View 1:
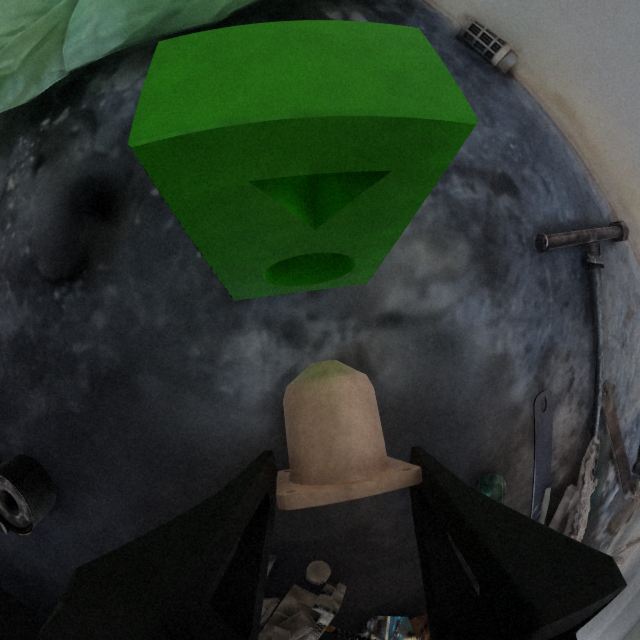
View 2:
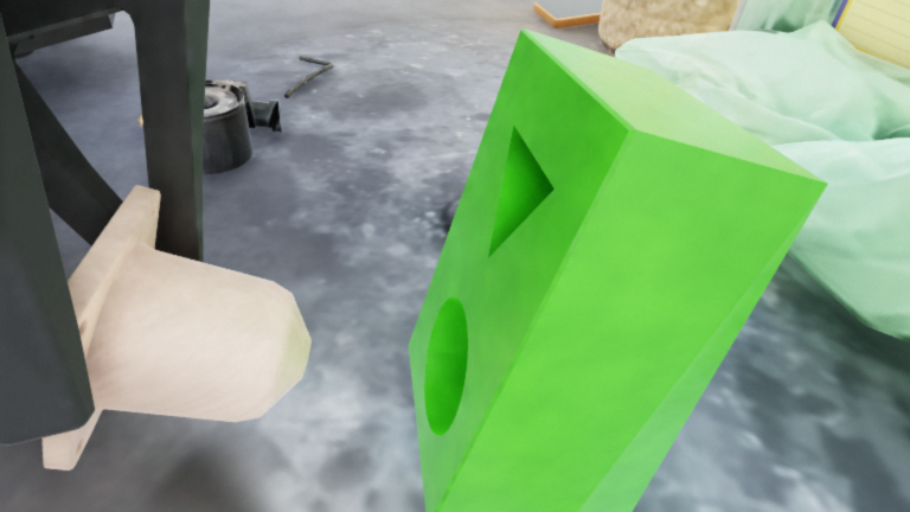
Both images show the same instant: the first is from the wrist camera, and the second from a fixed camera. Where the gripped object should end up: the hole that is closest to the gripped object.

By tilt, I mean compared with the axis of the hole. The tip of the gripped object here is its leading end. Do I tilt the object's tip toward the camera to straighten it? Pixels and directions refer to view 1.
Yes.
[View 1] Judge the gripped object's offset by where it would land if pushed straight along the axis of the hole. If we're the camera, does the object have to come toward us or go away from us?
toward us
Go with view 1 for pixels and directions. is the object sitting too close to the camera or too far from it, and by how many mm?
too far from the camera, 2.8 mm
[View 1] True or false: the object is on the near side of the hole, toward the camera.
False
